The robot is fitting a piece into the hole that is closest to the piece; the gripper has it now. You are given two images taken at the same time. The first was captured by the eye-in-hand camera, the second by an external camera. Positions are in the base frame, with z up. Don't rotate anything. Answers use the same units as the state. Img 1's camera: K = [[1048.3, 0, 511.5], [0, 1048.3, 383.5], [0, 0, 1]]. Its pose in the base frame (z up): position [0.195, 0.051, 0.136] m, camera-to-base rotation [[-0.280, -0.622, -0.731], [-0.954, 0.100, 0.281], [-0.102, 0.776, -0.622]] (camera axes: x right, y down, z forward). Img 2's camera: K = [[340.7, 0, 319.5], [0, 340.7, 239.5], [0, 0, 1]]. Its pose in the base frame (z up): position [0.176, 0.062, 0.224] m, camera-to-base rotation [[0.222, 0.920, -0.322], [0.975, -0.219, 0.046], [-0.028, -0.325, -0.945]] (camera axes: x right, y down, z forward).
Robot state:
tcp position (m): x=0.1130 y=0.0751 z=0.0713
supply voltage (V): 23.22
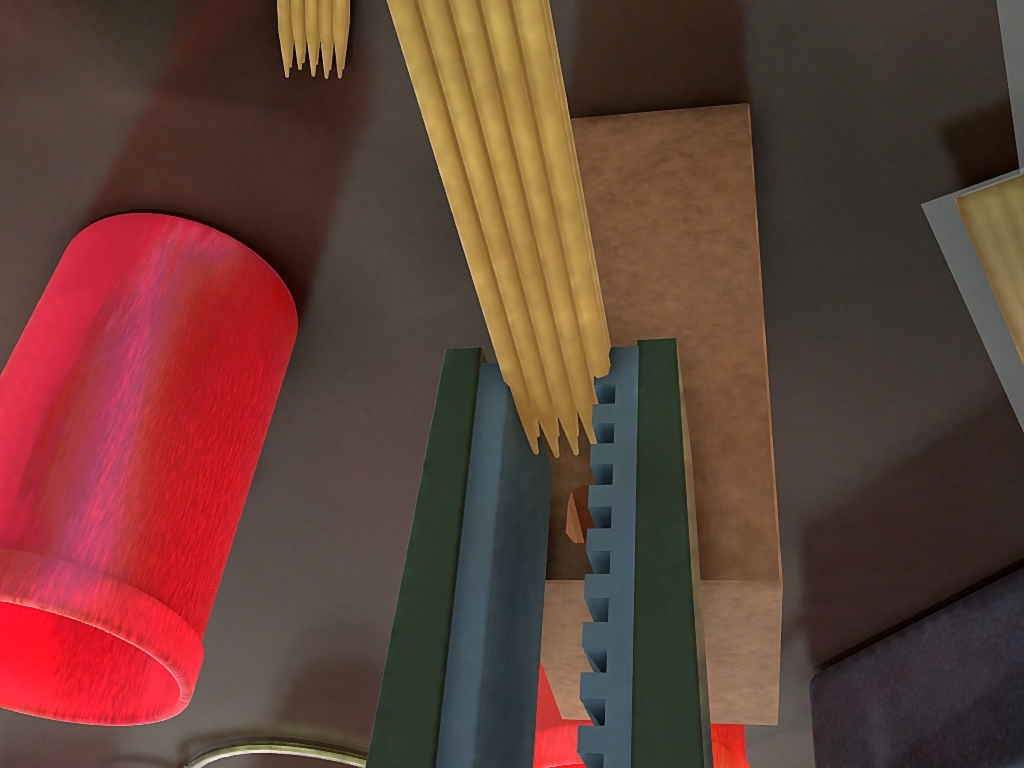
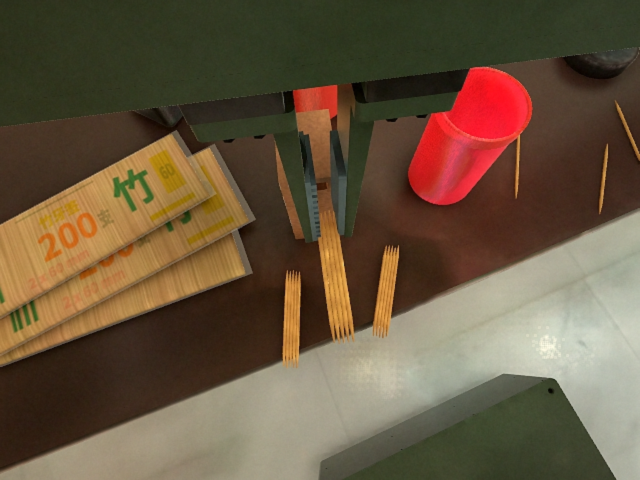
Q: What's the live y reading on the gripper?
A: 0.0751 m

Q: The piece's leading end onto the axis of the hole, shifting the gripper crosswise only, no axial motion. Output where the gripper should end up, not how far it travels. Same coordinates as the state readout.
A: x=0.1126 y=0.0714 z=0.0704
